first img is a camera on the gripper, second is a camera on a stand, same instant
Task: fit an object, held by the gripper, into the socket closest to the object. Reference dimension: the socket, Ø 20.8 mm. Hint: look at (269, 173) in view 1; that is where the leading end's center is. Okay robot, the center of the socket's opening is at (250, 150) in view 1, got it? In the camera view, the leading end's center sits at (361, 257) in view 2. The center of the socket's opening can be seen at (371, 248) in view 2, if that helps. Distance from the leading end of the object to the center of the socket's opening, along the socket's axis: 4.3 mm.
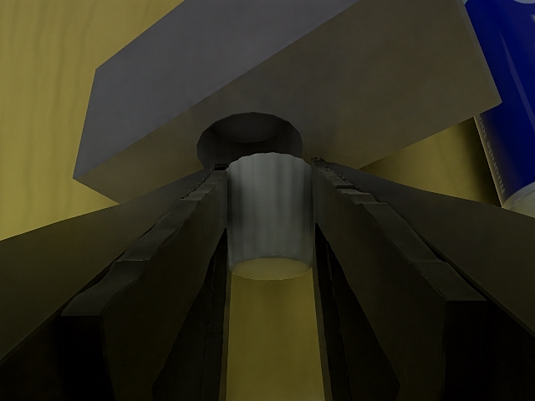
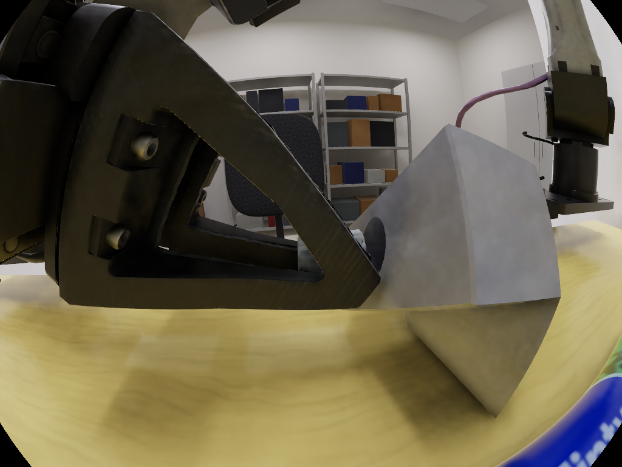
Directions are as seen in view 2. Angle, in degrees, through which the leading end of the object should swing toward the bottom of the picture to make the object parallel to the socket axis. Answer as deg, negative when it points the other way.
+8
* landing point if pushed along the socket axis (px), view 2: (373, 258)
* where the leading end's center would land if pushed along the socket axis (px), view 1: (267, 156)
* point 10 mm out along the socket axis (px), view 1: (252, 192)

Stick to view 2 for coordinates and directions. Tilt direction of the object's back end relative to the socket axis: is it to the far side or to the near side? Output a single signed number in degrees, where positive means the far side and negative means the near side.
+7

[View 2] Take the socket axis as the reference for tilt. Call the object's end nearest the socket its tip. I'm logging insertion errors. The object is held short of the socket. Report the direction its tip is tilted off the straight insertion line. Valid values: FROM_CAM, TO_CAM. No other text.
TO_CAM
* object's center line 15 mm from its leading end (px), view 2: (312, 259)

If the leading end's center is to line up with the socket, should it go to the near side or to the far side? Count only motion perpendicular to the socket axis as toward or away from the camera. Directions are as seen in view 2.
far side

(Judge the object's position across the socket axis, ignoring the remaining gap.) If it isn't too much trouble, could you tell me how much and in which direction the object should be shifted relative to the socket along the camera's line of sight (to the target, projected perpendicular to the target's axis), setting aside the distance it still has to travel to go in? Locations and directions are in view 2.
2.4 mm away from the camera

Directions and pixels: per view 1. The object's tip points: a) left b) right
b
